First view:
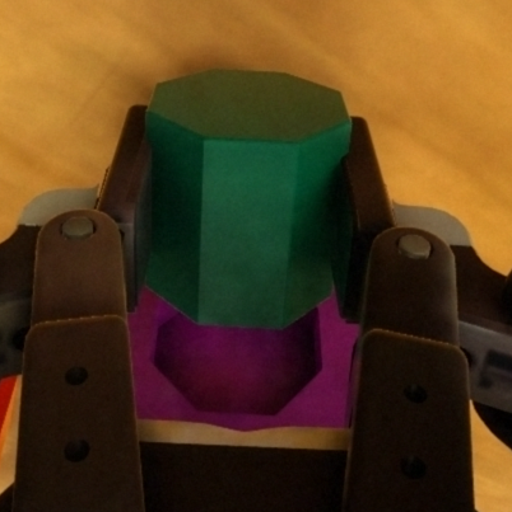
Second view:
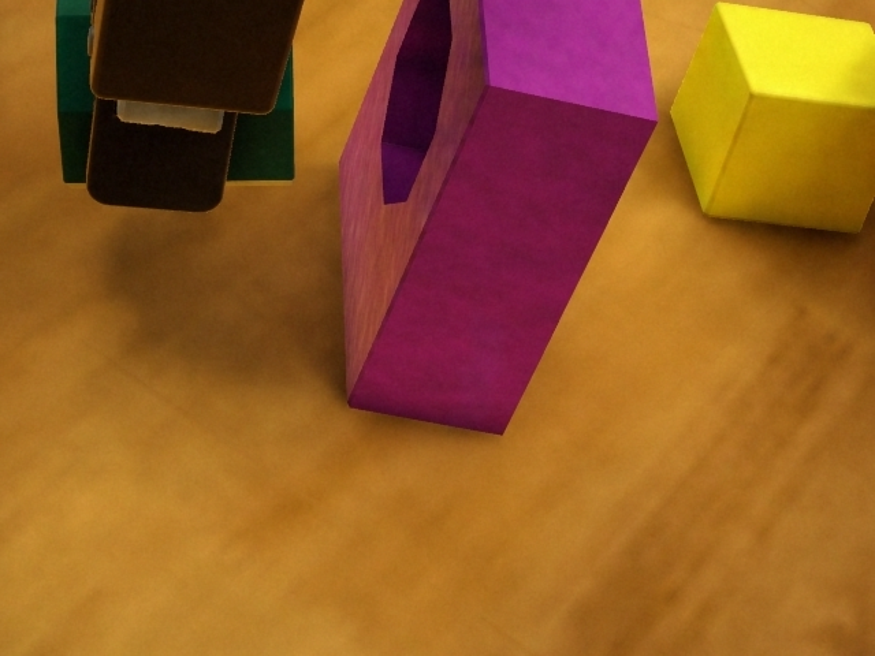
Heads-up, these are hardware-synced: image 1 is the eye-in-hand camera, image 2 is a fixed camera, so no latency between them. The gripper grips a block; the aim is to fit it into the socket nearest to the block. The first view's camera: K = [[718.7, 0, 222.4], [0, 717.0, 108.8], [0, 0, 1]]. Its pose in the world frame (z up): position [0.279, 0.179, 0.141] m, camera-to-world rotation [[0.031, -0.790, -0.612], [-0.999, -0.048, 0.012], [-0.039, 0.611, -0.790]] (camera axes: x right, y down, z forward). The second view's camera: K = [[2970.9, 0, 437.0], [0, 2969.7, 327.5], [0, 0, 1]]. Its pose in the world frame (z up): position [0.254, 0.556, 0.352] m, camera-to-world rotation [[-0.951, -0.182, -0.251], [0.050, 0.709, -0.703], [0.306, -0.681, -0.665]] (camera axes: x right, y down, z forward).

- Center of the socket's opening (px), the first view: [238, 333]
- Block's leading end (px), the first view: [240, 270]
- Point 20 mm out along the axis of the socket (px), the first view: [242, 276]
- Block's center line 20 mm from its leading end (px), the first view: [245, 184]
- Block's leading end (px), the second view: [292, 70]
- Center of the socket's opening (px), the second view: [415, 92]
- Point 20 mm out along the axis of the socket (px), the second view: [301, 68]
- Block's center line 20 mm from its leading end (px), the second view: [172, 71]
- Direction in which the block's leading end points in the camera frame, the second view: [1.00, -0.02, 0.05]
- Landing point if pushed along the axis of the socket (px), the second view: [414, 96]
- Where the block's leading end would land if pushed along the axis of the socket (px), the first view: [236, 331]

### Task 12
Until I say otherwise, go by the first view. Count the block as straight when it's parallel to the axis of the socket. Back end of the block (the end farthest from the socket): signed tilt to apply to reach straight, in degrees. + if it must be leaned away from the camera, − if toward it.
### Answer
-16°

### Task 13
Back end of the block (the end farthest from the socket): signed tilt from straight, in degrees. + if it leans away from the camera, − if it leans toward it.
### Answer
16°

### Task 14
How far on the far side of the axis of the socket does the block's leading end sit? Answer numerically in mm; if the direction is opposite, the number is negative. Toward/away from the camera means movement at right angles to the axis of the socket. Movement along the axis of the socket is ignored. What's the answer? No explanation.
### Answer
0.5

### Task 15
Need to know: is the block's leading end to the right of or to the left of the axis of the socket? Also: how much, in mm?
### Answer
0.5 mm left

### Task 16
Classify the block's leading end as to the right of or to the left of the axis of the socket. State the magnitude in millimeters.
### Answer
0.5 mm left

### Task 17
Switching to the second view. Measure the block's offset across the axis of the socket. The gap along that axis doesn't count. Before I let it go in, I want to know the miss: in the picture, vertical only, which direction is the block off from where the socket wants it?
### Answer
Down

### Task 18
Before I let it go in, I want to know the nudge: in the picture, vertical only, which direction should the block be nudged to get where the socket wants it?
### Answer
Up
